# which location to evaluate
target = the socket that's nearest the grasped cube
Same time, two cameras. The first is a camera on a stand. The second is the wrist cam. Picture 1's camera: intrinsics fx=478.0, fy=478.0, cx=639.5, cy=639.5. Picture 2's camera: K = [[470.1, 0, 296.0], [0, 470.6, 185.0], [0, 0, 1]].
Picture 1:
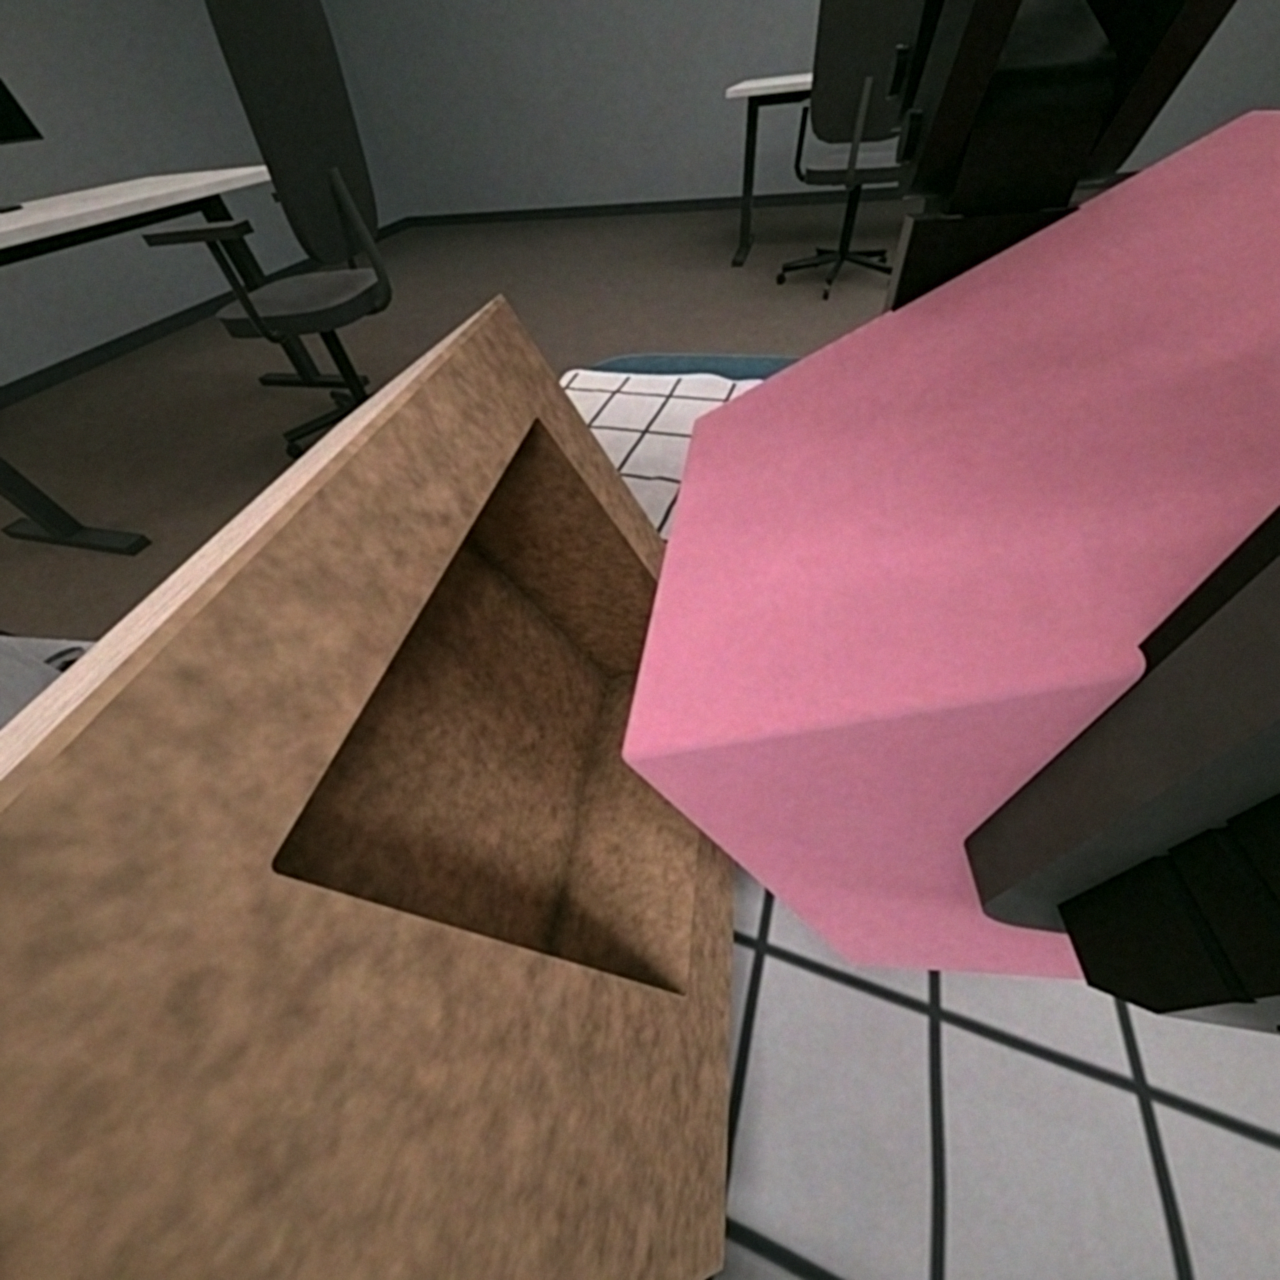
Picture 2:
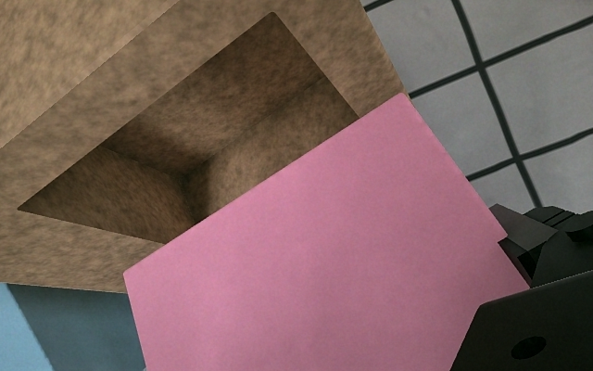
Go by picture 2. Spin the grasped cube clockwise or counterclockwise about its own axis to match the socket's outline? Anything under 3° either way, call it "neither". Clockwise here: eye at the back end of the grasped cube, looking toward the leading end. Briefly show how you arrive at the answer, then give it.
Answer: Across its leading end, its midline runs from (209,293) to (429,158)
Matched to the socket, that would run from (213,294) to (427,155)
So it's rolled about 4° clockwise
Final answer: counterclockwise
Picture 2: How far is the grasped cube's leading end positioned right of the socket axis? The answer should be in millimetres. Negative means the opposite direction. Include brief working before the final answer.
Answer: Leading end at (313,229), socket at (228,169)
Gap along the axis ≈ 21.7 mm
Pushed straight in, it lands at (282,165)
Its miss has a component of 51.1 px right
Scale that way ≈ 3.62 px/mm
Offset = 51.1 / 3.62 = 14.1 mm
Final answer: 14.1
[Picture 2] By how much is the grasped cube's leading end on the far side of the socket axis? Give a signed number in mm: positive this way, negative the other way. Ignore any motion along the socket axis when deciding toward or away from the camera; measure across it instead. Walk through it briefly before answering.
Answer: Picture 2: leading end at (313,229), socket at (228,169)
Picture 1: leading end at (767,679), socket at (611,705)
Let g be the gap along the axis, d the offset away from picture 2's camera, and s the offset to the right in picture 2
s ≈ 14.1 mm
In picture 2 it looks 23.2 mm out along the axis: 0.86 g + 0.52 d - 0.03 s = 23.2
In picture 1 it looks 0.4 mm across the axis (down is positive): 0.83 d - 0.56 s = 0.4
Solving: g = 21.4 mm, d = 10.0 mm
Final answer: 10.0
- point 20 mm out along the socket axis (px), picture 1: (724,685)
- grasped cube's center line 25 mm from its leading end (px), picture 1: (928,642)
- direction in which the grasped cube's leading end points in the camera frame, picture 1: [-0.83, 0.26, 0.49]
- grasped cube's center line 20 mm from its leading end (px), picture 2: (347,296)
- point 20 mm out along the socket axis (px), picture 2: (255,233)
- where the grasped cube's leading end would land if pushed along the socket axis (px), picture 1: (660,698)
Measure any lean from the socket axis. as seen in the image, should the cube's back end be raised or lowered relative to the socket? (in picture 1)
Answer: it should be lowered.
